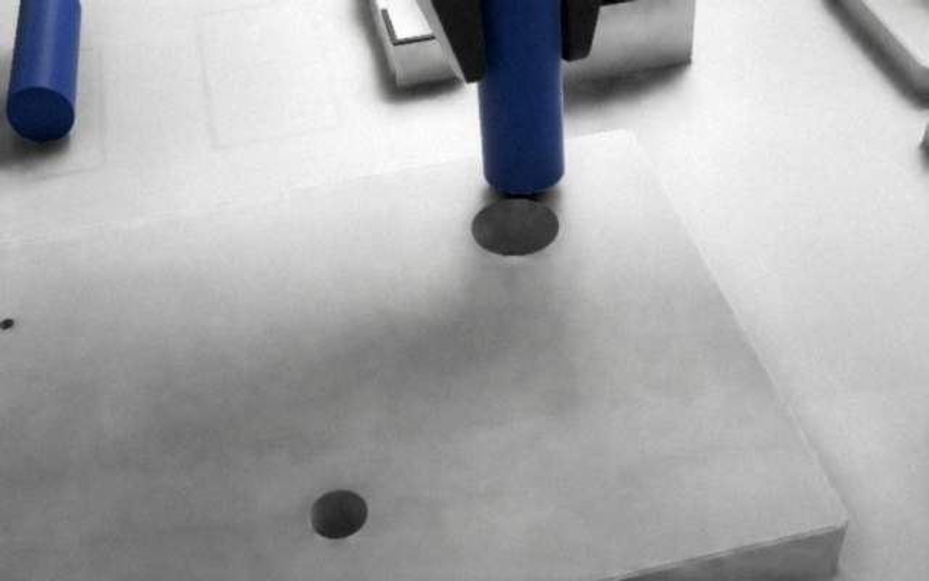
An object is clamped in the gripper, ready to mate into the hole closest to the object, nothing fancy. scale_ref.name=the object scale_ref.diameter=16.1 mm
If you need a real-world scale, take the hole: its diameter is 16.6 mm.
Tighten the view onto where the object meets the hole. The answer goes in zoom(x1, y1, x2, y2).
zoom(320, 0, 720, 400)
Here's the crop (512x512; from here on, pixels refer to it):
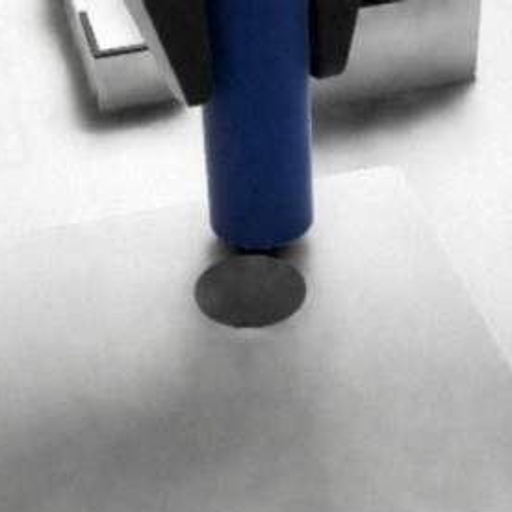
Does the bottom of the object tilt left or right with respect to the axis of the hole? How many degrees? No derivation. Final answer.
right, 1°
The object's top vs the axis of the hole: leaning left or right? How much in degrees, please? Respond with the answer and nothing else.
left, 1°
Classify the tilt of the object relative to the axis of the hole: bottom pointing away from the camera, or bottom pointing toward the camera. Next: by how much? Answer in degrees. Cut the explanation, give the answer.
toward, 4°
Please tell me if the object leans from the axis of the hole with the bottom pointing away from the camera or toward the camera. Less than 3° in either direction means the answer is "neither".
toward
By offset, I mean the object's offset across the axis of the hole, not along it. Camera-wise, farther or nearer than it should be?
Farther
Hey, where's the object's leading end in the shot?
(261, 220)
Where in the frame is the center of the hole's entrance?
(249, 290)
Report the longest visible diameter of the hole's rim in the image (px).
112 px
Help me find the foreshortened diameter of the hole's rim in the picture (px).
71 px
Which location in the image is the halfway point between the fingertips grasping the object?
(266, 85)
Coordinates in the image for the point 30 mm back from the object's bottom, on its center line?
(252, 46)
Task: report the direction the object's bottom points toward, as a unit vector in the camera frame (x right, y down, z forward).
[0.08, 0.78, 0.63]
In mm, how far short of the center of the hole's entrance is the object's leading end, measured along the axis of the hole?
3 mm
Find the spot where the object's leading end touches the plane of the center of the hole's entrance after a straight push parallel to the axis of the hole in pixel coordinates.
(262, 235)
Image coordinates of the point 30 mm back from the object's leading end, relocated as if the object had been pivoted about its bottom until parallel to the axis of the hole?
(256, 54)
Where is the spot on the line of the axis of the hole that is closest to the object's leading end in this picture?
(249, 275)
